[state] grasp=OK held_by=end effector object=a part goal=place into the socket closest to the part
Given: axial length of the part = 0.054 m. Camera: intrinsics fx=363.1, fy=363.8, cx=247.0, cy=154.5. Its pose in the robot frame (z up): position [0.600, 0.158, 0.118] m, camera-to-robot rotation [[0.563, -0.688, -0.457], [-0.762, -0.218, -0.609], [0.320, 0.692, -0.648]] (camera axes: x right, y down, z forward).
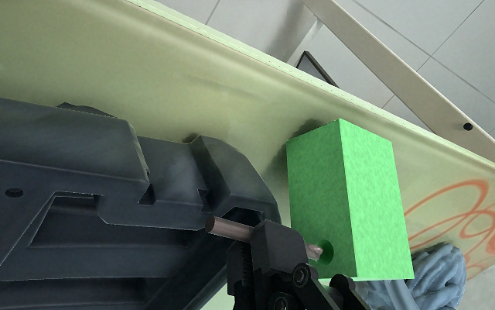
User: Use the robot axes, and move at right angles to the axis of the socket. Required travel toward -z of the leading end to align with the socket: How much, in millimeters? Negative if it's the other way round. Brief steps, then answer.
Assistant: Move toward the bottom of the picture ≈ -0.6 mm, along [-0.60, 0.00, 0.80]
Move further from the camera ≈ 2.8 mm, along [-0.80, 0.00, -0.60]
z: -0.6 × 0.8 + 2.8 × -0.6 = -2.2 mm
=> 2.2
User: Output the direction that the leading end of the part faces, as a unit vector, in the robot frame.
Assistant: [-0.04, -0.99, 0.12]
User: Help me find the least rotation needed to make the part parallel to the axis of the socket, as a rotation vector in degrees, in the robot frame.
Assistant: [7, 0, 2]
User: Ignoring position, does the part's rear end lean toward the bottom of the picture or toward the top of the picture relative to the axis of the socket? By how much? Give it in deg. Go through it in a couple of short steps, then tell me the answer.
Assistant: Leading end at [320, 253]
50 mm back along its center line: [219, 226]
If it were straight, that would be at [219, 245]
The difference has a component of 19.1 px toward the top of the picture
At about 3.2 px/mm, that's 19.1 / 3.2 = 6.0 mm
Its rear end leans asin(6.0 / 50) = 7° that way, so its leading end points toward the bottom of the picture
=> 7° up
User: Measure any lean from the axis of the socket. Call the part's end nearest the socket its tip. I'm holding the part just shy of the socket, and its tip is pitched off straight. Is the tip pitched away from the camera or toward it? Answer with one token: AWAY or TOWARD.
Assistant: TOWARD
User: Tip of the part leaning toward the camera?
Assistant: Yes
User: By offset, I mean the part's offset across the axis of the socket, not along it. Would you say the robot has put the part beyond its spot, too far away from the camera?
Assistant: No
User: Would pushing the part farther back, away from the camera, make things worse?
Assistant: No
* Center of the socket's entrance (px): [323, 252]
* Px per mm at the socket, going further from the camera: 1.9
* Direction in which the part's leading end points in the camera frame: [0.77, 0.33, 0.55]
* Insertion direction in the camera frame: [0.76, 0.22, 0.61]
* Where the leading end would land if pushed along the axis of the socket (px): [328, 254]
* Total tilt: 7°
